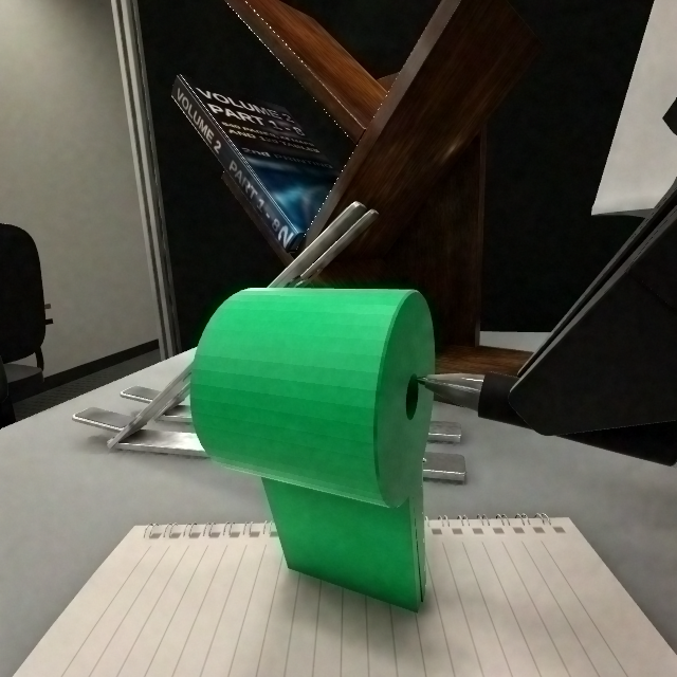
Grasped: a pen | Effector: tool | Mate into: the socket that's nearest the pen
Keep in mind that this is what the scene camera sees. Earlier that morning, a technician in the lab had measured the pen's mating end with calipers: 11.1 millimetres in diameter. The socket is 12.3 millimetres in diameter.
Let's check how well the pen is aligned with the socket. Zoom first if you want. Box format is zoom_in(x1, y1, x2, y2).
zoom_in(370, 310, 530, 470)
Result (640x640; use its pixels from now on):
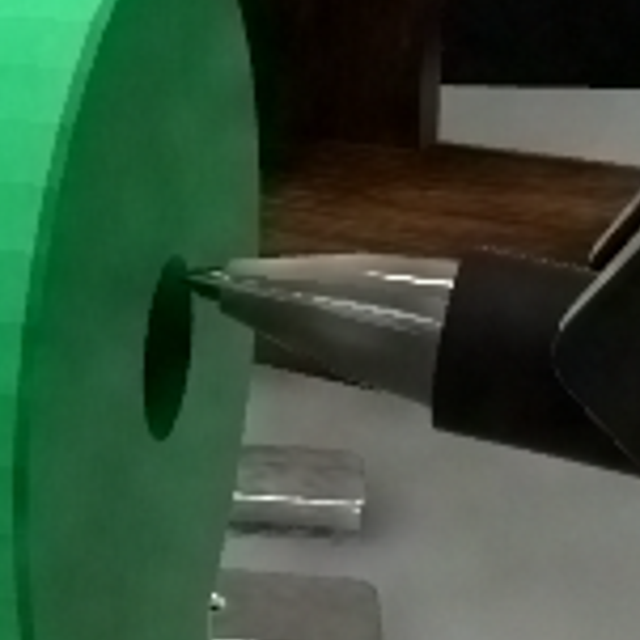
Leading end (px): [181, 277]
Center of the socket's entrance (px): [169, 347]
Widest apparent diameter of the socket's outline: 188 px
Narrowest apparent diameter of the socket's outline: 46 px
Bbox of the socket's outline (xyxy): [143, 254, 192, 441]
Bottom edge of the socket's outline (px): [160, 442]
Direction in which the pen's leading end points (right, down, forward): [-0.87, -0.17, 0.46]
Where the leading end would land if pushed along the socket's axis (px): [164, 275]
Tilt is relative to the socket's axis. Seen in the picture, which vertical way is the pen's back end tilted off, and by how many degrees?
Down, 6°
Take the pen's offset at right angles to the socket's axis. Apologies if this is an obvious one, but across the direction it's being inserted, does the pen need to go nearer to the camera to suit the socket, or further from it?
further
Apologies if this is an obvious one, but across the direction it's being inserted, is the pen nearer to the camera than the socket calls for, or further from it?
nearer
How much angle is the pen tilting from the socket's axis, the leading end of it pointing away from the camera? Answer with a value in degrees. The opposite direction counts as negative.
+2
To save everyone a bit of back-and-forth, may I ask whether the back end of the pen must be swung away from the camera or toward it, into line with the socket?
Away
